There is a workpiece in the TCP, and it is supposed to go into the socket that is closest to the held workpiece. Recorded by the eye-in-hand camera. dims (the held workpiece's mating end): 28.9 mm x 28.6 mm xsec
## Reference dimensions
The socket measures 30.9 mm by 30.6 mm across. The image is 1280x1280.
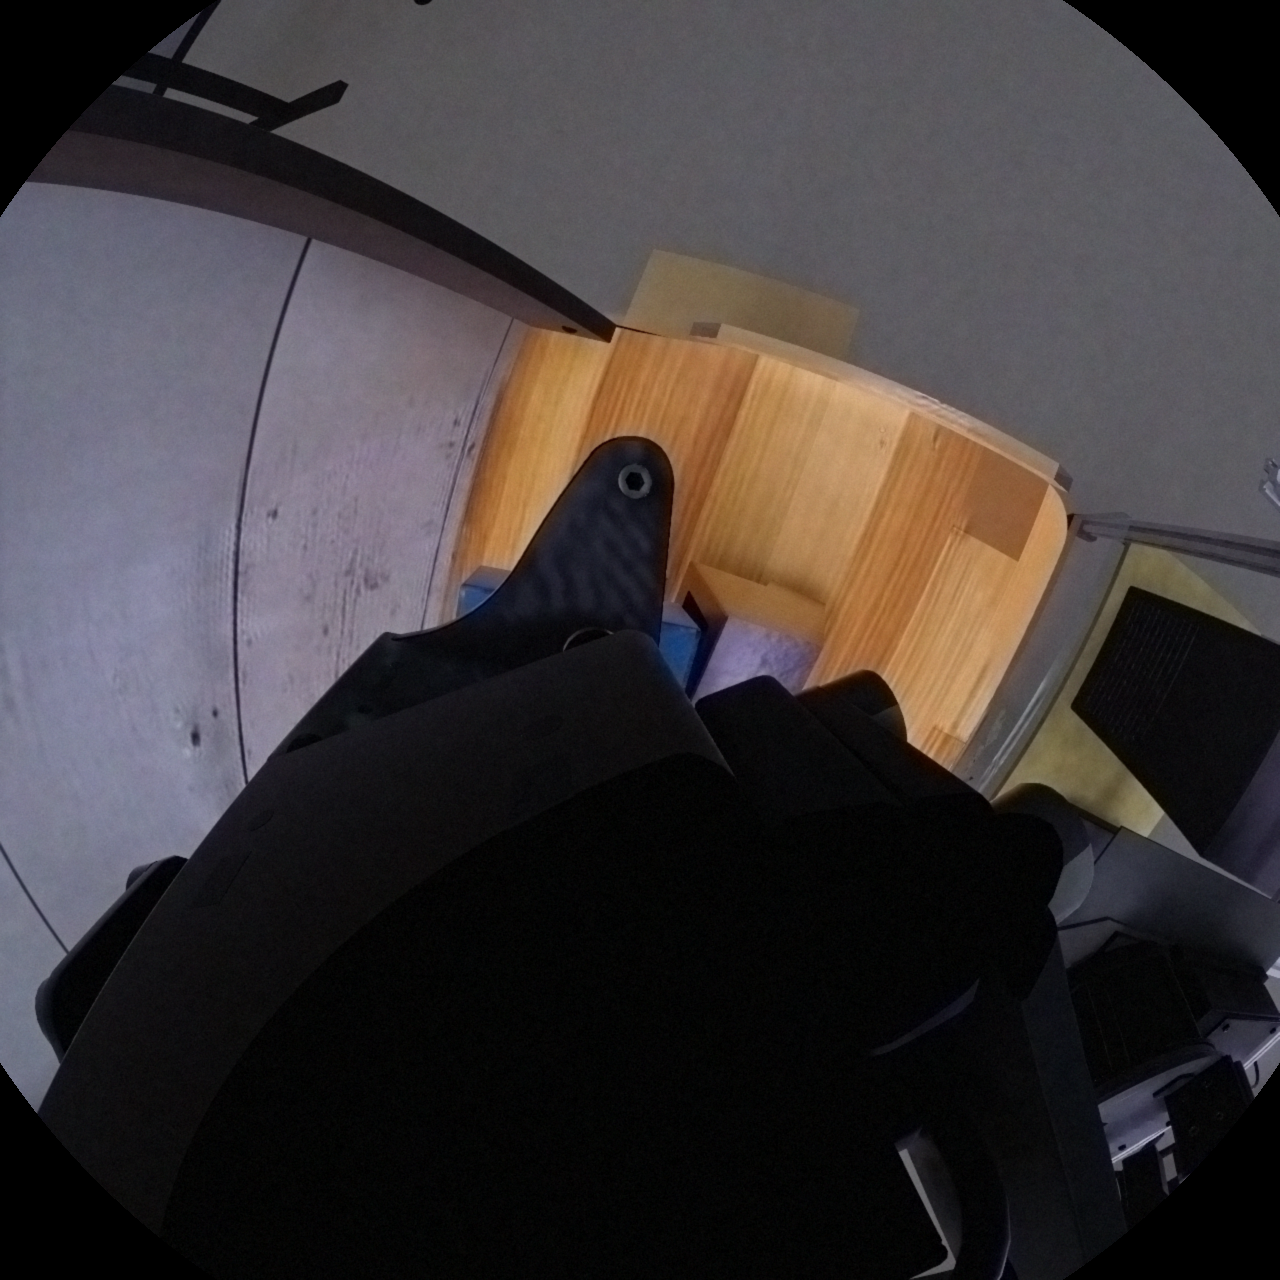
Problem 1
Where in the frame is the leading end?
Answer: (678, 663)

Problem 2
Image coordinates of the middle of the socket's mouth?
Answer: (679, 651)

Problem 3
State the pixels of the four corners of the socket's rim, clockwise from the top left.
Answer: (688, 589), (709, 626), (669, 719), (656, 670)

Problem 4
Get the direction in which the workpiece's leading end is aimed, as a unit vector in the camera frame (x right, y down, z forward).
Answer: [0.96, 0.19, 0.20]

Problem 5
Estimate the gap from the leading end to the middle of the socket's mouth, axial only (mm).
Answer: 3

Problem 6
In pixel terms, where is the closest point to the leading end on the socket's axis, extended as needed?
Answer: (671, 648)

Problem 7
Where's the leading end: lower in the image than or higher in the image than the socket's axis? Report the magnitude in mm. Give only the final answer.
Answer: 4 mm lower

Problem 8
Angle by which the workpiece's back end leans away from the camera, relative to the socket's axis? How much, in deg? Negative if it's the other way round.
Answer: 1.4

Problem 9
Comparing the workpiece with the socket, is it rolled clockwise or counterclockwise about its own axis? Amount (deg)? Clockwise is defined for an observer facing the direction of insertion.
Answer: 7.1° counterclockwise

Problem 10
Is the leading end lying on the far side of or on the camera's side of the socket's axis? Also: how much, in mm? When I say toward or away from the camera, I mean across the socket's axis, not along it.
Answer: 11 mm to the camera's side

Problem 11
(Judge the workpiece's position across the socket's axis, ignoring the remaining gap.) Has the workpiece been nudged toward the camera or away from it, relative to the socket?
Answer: Toward it

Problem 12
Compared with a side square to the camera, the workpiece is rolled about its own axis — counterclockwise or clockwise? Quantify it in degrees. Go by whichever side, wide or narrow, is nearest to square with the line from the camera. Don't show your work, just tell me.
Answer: 17.4° clockwise
